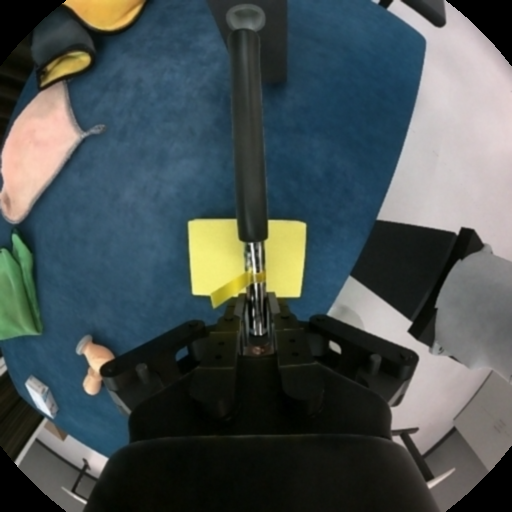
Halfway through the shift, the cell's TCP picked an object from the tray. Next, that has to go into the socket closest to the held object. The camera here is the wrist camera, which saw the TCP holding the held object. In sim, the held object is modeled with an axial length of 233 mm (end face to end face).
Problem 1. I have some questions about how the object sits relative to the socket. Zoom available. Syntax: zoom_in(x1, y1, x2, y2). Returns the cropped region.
zoom_in(130, 0, 350, 220)
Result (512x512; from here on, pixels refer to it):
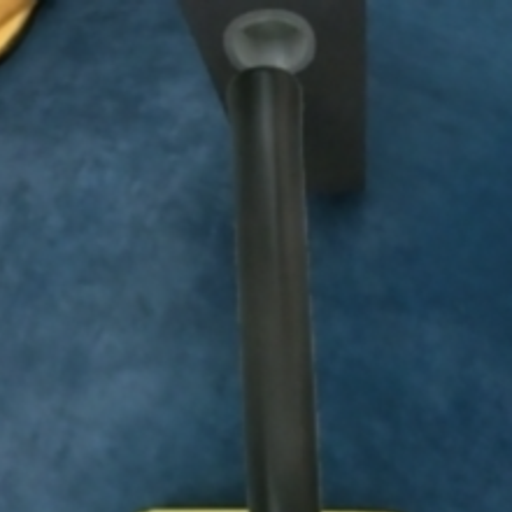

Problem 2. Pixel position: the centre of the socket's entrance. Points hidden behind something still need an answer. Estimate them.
(269,45)

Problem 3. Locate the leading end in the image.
(264,87)

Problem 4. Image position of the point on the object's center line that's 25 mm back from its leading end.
(267,156)

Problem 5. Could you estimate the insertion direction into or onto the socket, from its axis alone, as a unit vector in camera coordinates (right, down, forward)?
[-0.04, -0.98, -0.22]

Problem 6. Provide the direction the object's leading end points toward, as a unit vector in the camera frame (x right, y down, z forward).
[-0.05, -0.95, -0.31]

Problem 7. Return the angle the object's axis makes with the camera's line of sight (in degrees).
51

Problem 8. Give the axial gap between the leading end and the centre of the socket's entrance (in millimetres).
19

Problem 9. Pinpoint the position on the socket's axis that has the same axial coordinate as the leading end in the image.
(271,86)

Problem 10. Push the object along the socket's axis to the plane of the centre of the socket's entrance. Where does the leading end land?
(263,46)

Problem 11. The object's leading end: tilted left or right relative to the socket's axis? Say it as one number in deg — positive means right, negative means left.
0

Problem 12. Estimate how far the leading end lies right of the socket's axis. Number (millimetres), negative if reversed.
-2

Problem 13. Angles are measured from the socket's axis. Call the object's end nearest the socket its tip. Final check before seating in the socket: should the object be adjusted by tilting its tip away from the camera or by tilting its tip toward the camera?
It should be adjusted by tilting its tip 6° away from the camera.

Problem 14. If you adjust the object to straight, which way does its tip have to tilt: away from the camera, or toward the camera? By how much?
Away from the camera, 6 degrees
